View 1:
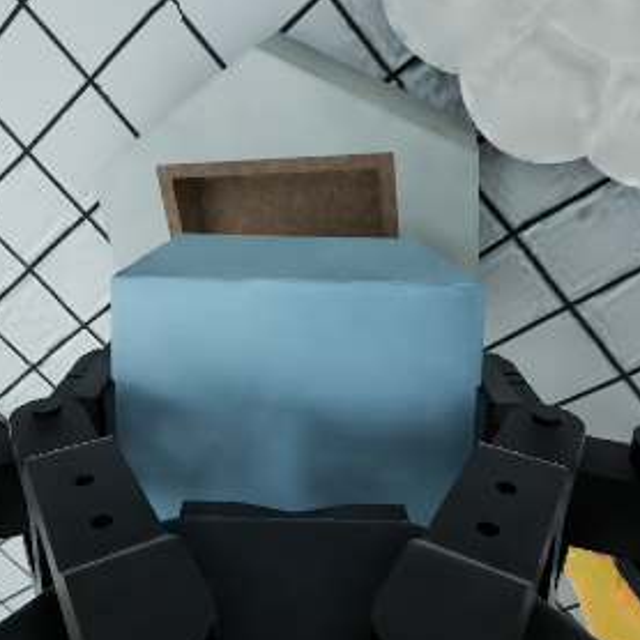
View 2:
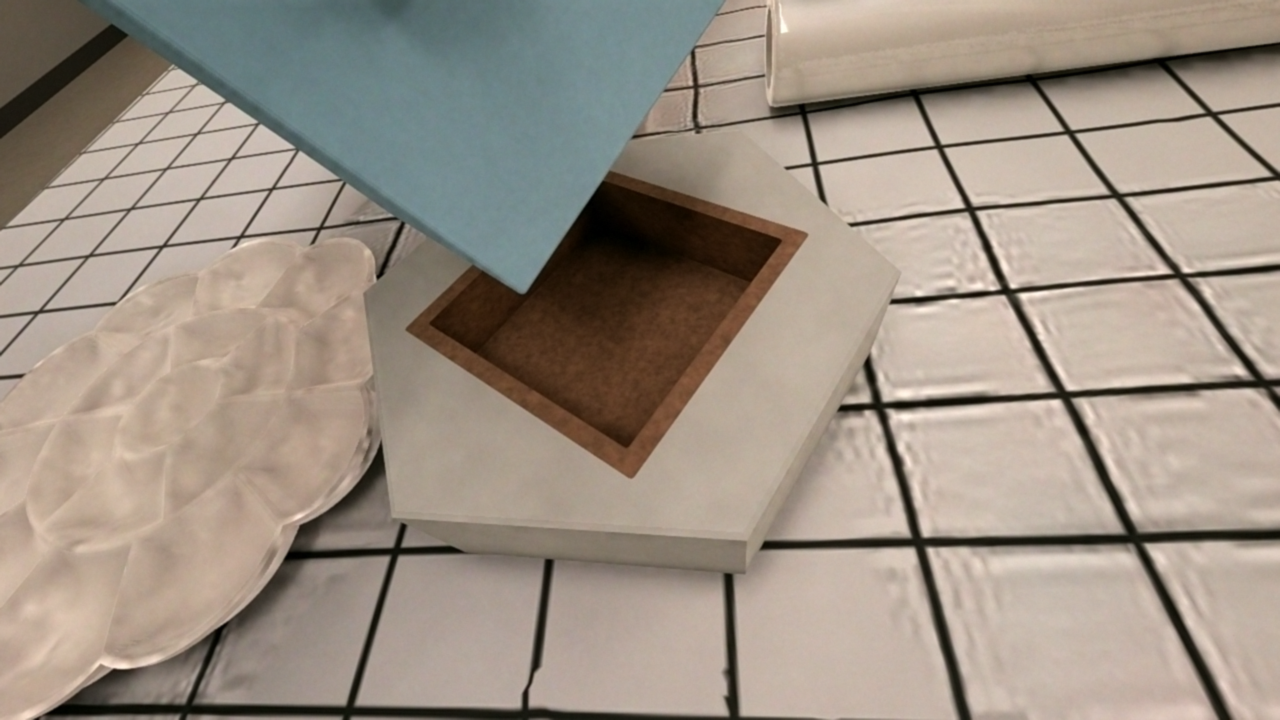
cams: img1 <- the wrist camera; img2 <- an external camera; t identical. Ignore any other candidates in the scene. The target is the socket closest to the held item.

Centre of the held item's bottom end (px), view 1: (294, 350)
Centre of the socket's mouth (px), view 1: (283, 268)
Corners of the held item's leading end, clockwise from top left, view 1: (178, 232), (416, 238), (405, 463), (178, 456)
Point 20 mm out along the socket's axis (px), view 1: (270, 296)
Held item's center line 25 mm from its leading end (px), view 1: (294, 378)
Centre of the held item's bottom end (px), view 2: (534, 121)
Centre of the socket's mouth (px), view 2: (601, 282)
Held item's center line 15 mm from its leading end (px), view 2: (484, 65)
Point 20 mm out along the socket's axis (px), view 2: (583, 228)
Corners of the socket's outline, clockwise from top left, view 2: (427, 323), (584, 173), (783, 239), (628, 449)
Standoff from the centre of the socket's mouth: 42.3 mm
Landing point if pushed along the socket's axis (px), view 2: (583, 254)
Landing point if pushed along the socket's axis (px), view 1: (318, 283)
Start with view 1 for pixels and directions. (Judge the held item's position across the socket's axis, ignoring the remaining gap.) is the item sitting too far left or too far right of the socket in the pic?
too far right
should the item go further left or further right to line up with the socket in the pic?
further left
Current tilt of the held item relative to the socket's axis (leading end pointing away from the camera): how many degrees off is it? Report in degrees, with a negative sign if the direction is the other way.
21
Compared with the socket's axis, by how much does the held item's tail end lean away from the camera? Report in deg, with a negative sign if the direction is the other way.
-21
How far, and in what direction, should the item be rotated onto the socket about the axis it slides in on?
6 degrees counterclockwise
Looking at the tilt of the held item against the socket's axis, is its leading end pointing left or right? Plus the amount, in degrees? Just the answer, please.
5° left
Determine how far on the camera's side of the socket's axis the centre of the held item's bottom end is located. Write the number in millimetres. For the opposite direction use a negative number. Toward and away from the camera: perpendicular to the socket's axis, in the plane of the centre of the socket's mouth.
-0.2
